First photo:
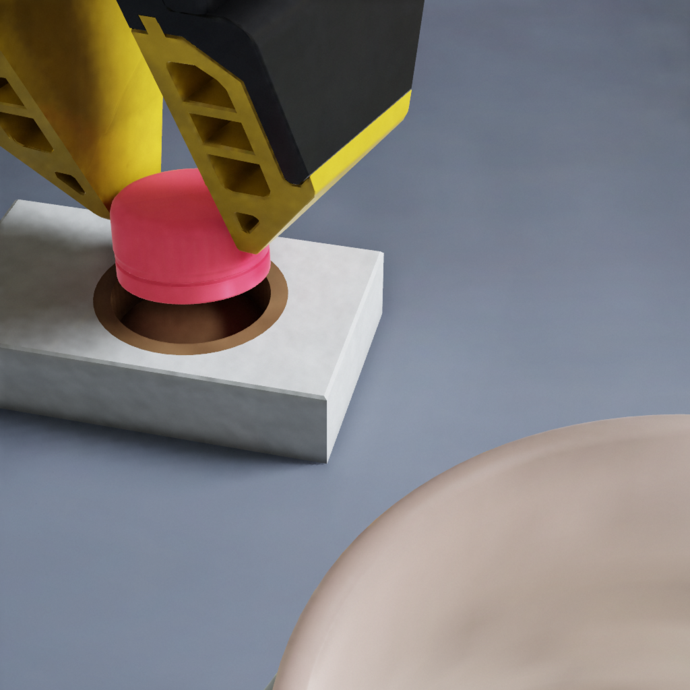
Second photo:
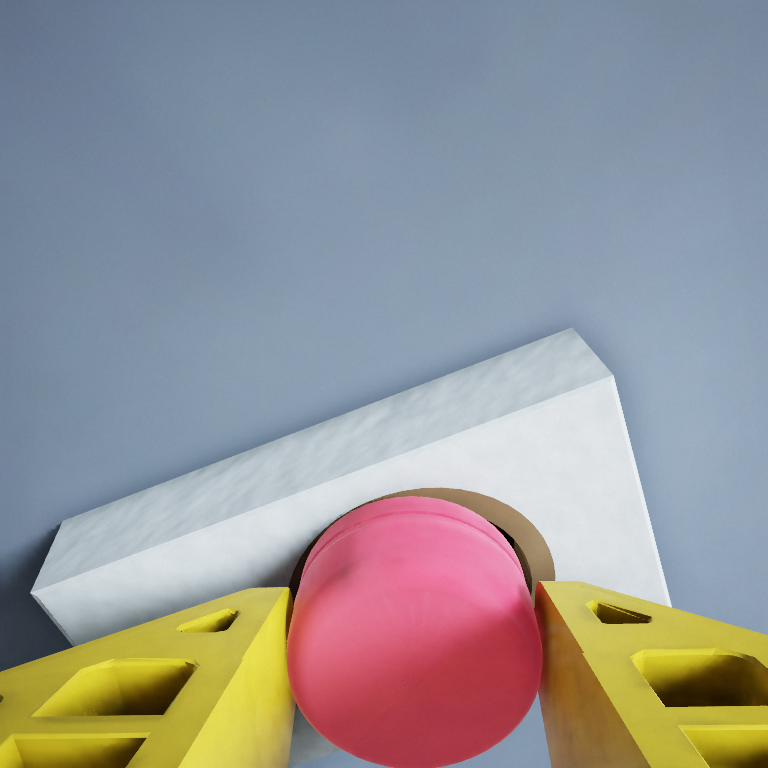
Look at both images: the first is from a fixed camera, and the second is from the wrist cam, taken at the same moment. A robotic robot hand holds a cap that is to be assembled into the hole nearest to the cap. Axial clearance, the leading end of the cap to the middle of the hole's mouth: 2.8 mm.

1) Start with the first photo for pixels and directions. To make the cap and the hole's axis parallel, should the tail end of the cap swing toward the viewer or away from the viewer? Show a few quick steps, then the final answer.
If it were straight, the cap would be seen about 54° from end-on
It's seen about 64° from end-on
Its tail end leans 64 - 54 = 10° away from the viewer, so its leading end points toward the viewer
=> Toward
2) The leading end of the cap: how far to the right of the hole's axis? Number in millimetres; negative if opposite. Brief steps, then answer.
Leading end at (194, 270), hole at (191, 294)
Gap along the axis ≈ 2.8 mm
Pushed straight in, it lands at (194, 281)
Its miss has a component of 4.7 px to the right
Scale that way ≈ 4.94 px/mm
Offset = 4.7 / 4.94 = 1.0 mm
=> +1.0
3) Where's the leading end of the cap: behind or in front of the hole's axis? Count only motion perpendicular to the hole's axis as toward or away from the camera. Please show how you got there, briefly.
The first photo: leading end at (194, 270), hole at (191, 294)
The second photo: leading end at (412, 594), hole at (423, 600)
Let g be the gap along the axis, d the offset away from the first photo's camera, and s the offset to the right in the first photo
s ≈ 1.0 mm
In the first photo it looks 4.8 mm out along the axis: 0.8 g + 0.6 d = 4.8
In the second photo it looks -1.1 mm out along the axis: 0.69 g - 0.63 d - 0.36 s = -1.1
Solving: g = 2.8 mm, d = 4.3 mm
=> Behind
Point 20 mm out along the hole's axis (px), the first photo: (185, 211)
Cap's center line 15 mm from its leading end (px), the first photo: (188, 202)
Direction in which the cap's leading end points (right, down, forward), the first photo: [0.03, 0.88, 0.48]
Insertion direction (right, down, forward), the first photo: [-0.01, 0.78, 0.62]
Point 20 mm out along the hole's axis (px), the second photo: (447, 716)
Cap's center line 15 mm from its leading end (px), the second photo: (413, 669)
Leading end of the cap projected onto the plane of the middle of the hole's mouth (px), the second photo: (409, 580)
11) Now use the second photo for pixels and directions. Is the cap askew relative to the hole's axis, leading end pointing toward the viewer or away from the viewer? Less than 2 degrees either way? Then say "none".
Away
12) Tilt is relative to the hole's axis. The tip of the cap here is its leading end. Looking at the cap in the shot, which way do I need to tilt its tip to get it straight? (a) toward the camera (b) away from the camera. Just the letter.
a
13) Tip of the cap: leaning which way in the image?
Right
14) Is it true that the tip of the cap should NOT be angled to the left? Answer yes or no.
no
